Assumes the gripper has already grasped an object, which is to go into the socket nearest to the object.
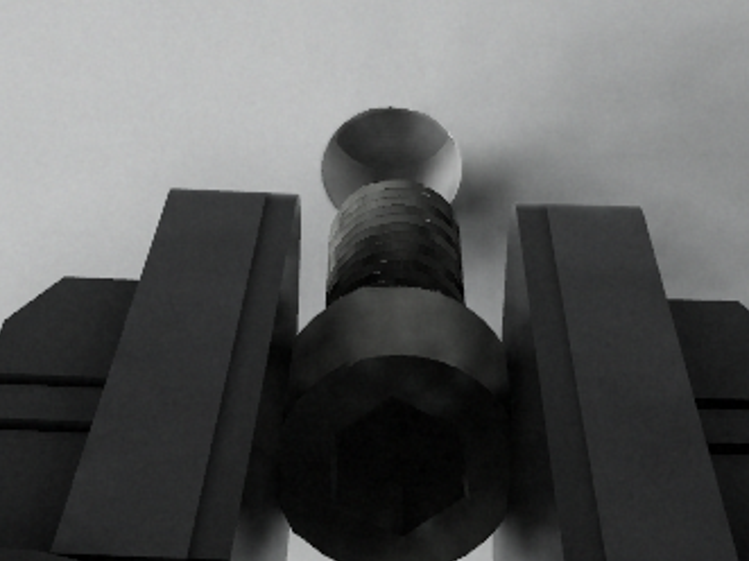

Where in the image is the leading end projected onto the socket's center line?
(391, 211)
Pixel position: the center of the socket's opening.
(391, 171)
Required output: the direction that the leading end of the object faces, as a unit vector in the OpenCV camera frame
[-0.05, -0.27, 0.96]
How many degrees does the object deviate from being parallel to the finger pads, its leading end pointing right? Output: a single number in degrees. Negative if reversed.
-1.2
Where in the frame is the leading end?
(394, 234)
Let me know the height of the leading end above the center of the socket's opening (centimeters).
0.59 cm
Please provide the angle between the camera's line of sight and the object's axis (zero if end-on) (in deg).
24.4°
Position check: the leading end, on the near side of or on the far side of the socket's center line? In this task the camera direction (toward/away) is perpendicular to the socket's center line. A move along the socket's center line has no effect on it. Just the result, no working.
far side
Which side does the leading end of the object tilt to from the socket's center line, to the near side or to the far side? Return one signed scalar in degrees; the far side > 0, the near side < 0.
2.9
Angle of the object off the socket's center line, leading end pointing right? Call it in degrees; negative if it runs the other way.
-0.1
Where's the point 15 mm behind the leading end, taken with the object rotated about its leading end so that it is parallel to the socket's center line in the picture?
(395, 357)
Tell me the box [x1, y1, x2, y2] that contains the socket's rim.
[323, 108, 460, 232]
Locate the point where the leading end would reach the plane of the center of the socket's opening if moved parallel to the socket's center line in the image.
(394, 193)
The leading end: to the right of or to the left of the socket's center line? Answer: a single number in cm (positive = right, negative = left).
0.02
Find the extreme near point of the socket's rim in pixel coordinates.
(391, 108)
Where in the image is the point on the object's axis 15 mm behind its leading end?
(395, 345)
